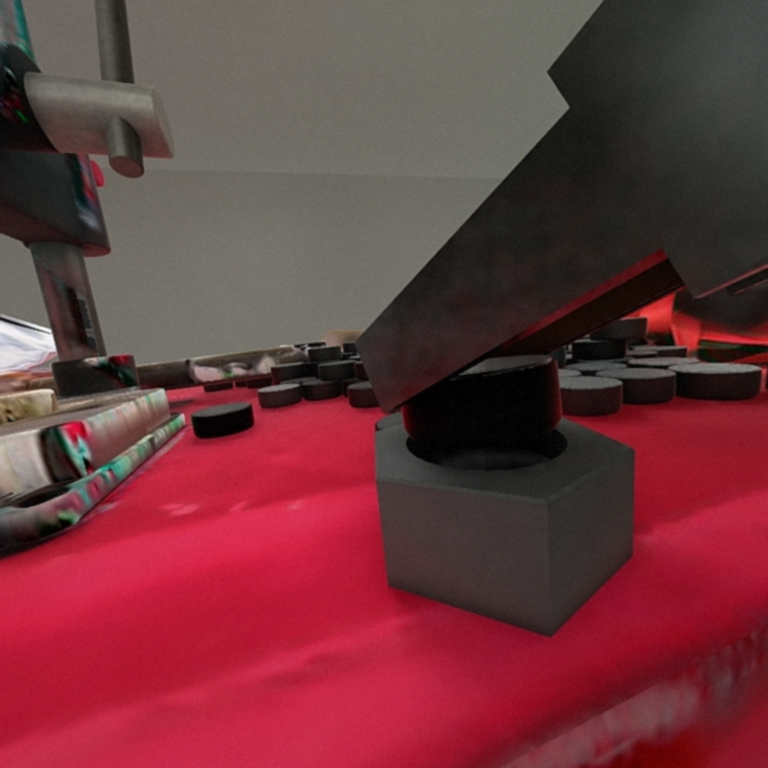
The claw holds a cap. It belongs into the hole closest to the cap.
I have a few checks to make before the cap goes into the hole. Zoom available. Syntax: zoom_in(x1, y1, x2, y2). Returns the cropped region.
zoom_in(370, 330, 650, 610)
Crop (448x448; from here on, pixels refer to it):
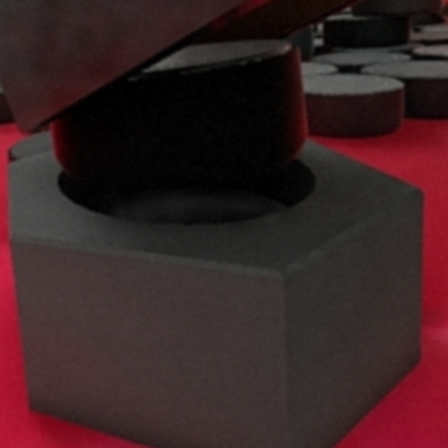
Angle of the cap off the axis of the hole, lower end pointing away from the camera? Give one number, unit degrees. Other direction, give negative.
-2
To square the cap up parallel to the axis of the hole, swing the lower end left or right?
left
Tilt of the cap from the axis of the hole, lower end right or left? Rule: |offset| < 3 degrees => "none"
right
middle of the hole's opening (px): [177, 172]
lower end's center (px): [174, 151]
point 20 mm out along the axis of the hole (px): [169, 37]
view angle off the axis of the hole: 71 degrees
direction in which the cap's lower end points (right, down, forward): [0.16, 0.98, 0.10]
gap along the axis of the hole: 0.32 cm
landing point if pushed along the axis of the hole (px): [175, 172]
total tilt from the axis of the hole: 4 degrees
